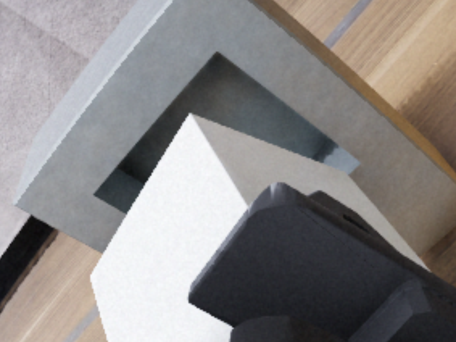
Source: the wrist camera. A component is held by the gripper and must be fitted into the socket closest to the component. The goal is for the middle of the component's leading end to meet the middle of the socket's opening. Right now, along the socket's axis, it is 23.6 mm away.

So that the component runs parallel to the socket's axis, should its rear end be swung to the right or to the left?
Left

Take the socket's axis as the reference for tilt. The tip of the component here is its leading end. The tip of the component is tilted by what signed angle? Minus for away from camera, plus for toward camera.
+7°

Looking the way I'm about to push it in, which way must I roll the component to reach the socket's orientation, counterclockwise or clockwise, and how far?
Clockwise, 8°.

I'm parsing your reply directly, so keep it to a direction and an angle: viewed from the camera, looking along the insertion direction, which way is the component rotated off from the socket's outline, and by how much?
counterclockwise 8°

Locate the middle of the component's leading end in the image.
[222, 224]

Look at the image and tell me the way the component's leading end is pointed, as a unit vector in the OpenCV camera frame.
[-0.39, -0.54, 0.75]

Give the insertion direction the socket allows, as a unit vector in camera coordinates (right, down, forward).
[-0.15, -0.51, 0.85]

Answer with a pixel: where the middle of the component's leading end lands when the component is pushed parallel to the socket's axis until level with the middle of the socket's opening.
[214, 181]
